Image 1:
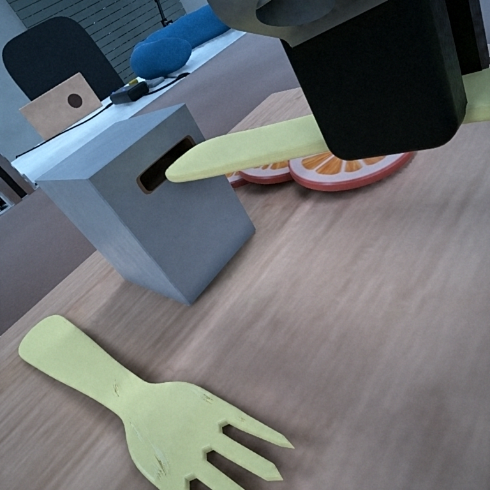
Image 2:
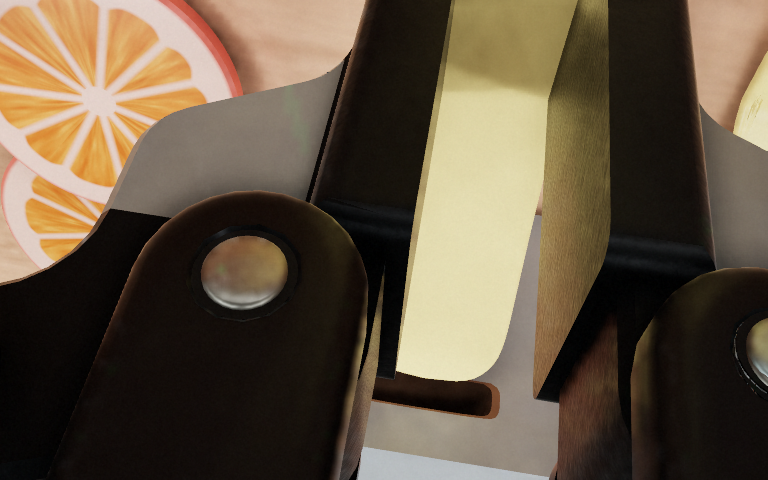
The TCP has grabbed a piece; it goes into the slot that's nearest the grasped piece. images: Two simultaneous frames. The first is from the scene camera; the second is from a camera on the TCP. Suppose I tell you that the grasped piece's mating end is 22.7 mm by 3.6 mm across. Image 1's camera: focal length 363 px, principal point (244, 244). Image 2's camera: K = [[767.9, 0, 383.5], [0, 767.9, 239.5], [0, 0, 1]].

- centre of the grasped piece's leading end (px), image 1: (179, 163)
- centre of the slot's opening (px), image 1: (168, 163)
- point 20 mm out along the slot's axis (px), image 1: (201, 161)
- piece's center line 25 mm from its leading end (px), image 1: (222, 152)
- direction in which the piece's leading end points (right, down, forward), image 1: [-0.66, -0.04, 0.75]
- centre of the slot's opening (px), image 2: (422, 390)
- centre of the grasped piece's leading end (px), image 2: (426, 372)
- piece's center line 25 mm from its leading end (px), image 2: (439, 301)
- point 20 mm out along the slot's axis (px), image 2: (434, 331)
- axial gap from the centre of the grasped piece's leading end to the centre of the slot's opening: 6.9 mm
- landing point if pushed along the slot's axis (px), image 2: (422, 390)
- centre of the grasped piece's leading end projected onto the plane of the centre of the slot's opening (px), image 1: (168, 163)
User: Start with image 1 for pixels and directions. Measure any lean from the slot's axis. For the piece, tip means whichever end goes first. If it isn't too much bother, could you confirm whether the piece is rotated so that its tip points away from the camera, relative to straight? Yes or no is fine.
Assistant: Yes
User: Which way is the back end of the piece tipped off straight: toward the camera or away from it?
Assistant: The back end is tipped toward the camera.
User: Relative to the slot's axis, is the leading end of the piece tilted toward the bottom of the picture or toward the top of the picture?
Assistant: down
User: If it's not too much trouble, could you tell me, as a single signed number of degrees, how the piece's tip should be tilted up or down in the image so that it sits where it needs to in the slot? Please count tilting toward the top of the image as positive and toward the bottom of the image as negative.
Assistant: +5°
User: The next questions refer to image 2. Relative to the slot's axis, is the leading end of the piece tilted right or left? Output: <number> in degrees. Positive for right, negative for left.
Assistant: 1
